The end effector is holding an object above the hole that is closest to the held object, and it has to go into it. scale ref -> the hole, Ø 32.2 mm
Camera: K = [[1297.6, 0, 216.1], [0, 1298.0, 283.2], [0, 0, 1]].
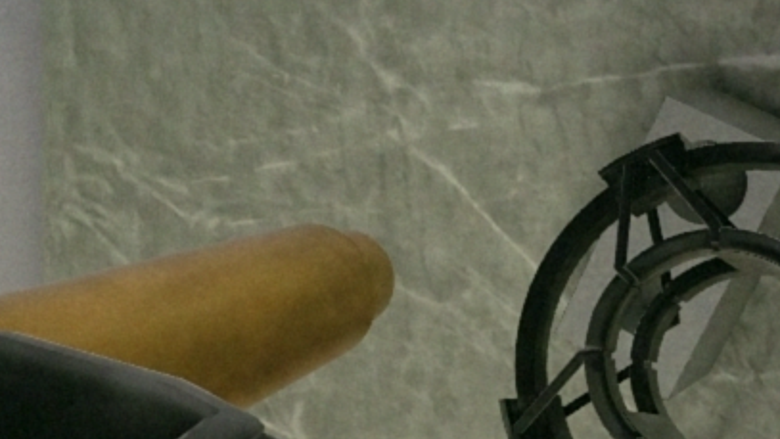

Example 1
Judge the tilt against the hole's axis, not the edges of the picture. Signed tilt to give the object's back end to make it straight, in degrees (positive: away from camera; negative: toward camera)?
+10°
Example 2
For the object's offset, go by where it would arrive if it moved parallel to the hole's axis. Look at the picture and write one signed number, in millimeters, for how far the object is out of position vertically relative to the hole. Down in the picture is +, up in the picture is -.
-4.9 mm
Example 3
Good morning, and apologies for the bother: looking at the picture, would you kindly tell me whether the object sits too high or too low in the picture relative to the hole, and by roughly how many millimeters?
Too high, by 4.9 mm
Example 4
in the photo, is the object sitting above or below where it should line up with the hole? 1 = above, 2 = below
1
